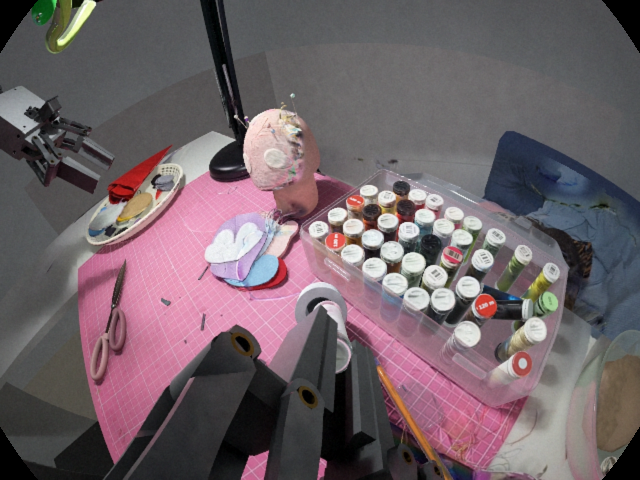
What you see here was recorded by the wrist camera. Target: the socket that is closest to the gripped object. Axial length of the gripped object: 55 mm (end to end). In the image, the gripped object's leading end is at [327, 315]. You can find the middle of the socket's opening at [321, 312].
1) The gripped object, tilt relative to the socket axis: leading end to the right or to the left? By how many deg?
Hard to tell from this view: somewhere between 25° left and 10° right. A closer look or another angle would help.
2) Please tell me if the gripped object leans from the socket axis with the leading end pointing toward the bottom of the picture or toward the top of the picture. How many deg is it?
Can't tell exactly from this view: somewhere between 28° up and 7° down. I'd look again from closer, or from another side.
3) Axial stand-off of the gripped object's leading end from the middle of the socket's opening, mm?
Unclear when looking along the axis: probably 0 to 11 mm. A look from the side would help.
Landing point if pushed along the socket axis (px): [326, 312]
